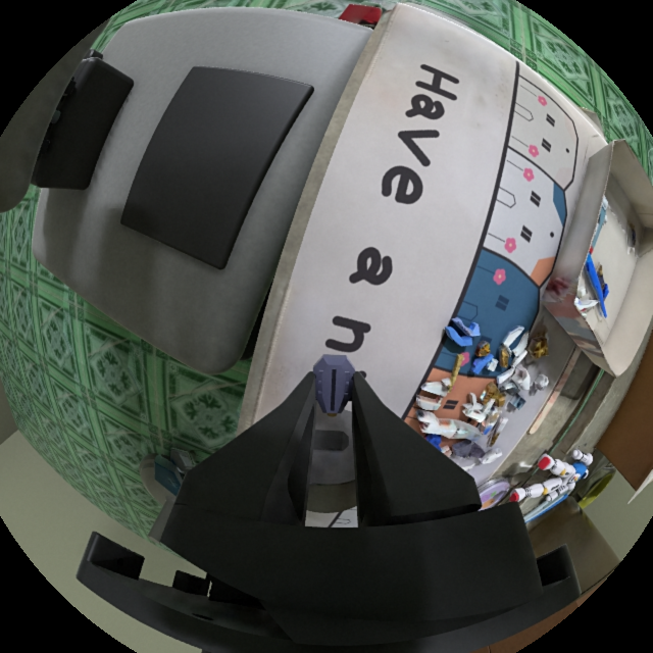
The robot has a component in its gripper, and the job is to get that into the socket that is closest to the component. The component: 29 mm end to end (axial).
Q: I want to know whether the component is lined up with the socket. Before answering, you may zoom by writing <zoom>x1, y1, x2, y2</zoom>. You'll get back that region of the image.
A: <zoom>270, 320, 420, 470</zoom>
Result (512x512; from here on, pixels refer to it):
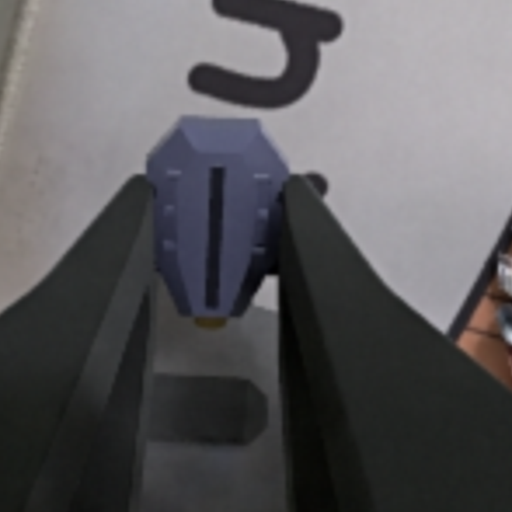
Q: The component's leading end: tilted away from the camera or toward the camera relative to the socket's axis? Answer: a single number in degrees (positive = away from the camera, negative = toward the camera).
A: -5
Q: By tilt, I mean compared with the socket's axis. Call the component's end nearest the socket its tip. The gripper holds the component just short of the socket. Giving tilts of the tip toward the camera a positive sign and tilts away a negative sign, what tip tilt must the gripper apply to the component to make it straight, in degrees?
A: -5°
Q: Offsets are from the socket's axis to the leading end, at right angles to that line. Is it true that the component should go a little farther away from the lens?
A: Yes
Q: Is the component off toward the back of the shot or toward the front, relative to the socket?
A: Toward the front
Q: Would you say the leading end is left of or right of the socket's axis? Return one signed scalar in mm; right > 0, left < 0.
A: +1.9
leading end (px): x=210, y=320
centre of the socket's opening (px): x=192, y=408
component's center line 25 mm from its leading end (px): x=218, y=149
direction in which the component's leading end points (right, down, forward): [-0.03, 0.97, 0.22]
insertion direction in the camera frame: [-0.03, 0.95, 0.30]
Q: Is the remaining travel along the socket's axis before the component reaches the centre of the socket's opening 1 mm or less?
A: no
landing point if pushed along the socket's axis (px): x=205, y=420
